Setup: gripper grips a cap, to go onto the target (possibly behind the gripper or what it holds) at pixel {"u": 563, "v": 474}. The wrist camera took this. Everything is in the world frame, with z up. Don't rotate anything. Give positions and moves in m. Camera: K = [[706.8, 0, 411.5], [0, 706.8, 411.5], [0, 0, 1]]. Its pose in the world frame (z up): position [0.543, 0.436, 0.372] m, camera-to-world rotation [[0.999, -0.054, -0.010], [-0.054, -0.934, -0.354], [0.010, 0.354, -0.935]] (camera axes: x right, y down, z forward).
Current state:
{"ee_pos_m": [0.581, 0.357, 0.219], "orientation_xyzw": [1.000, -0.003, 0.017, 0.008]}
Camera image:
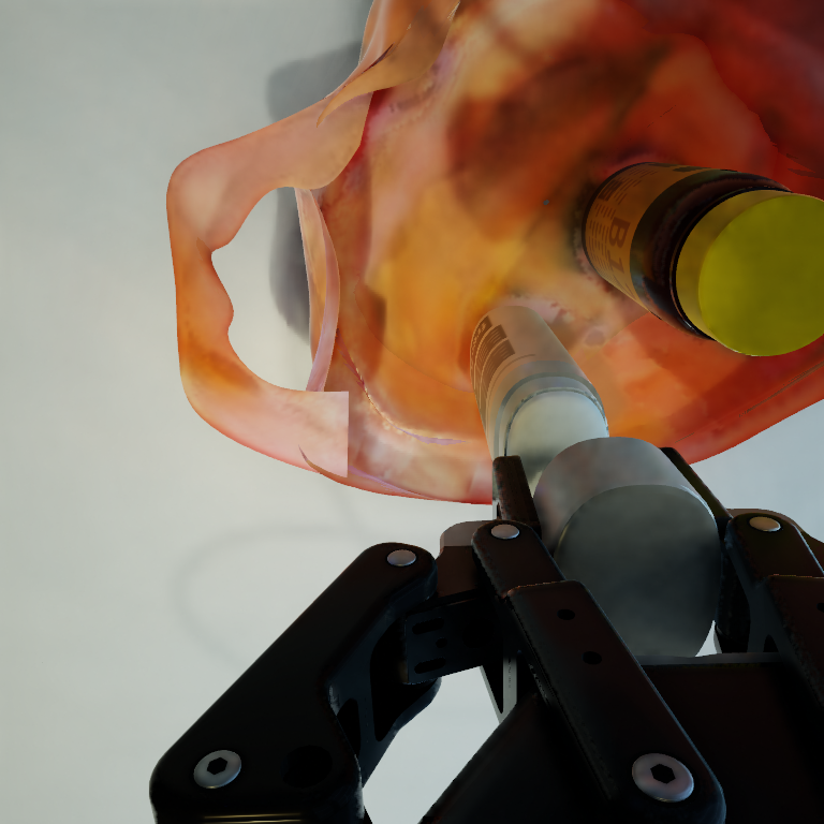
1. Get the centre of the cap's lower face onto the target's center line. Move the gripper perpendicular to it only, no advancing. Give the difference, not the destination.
[-0.001, -0.004, 0.000]

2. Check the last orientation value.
[1.000, -0.003, 0.017, 0.008]

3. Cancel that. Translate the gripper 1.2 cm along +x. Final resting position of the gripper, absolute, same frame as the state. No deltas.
[0.593, 0.357, 0.219]
